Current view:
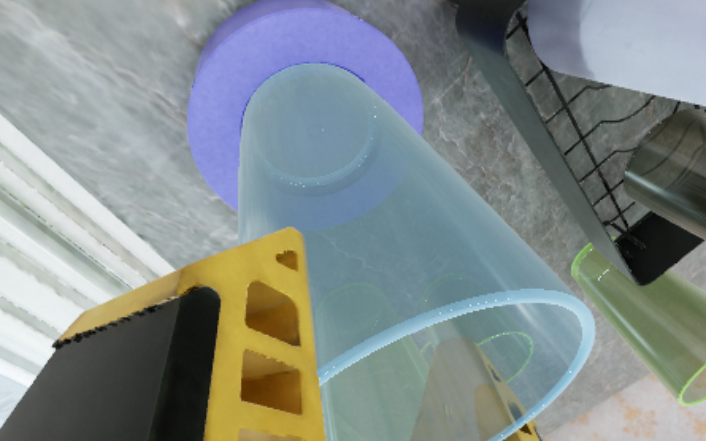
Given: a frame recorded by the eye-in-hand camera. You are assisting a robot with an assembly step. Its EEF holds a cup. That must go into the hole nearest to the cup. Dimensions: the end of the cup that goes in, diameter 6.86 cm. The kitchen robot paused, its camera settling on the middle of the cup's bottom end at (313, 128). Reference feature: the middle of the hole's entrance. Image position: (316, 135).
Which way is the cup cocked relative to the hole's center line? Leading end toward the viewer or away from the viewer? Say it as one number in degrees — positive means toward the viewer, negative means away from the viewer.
6
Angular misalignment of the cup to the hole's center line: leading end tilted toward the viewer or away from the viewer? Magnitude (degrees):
6 degrees toward
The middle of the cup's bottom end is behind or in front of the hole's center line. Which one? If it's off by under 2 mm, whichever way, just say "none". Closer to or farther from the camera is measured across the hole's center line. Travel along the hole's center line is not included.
in front
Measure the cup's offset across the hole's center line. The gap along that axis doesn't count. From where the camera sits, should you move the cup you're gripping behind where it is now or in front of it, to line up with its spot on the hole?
Behind
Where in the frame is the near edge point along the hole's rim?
(285, 67)
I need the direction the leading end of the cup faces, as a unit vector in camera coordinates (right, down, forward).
[-0.34, -0.60, 0.72]
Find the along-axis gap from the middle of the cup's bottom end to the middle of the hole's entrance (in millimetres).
3.6
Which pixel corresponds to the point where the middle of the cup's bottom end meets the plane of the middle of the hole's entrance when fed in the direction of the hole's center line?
(312, 126)
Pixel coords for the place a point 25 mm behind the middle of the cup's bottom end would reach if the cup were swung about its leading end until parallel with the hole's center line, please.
(324, 150)
